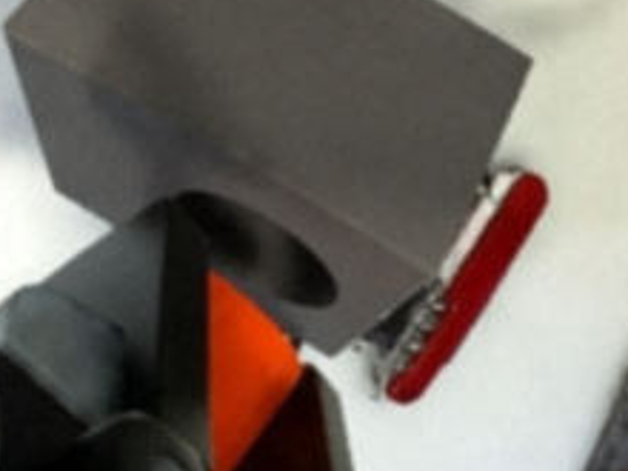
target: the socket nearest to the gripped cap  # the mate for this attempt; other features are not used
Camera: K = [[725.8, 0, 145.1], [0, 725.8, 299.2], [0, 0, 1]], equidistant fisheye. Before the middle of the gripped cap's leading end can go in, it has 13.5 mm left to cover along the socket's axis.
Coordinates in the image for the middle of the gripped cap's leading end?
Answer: [214, 314]
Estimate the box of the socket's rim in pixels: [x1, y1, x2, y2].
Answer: [172, 191, 338, 307]
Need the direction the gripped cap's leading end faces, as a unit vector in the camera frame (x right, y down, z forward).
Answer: [0.61, -0.76, 0.24]
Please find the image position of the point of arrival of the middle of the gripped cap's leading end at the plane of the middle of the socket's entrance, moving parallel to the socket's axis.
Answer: [266, 231]
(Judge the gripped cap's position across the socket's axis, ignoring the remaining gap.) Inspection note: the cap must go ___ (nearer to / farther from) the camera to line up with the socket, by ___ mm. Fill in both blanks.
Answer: Farther from, 10 mm
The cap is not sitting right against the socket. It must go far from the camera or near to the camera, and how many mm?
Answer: Far from the camera, by 10 mm.
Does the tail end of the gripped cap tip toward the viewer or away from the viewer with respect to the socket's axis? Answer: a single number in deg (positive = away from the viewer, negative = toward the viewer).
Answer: -2
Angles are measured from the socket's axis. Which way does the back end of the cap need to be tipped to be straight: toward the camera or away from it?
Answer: The back end needs to be tipped away from the camera.
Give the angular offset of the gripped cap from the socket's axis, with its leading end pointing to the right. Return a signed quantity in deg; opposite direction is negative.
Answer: +5
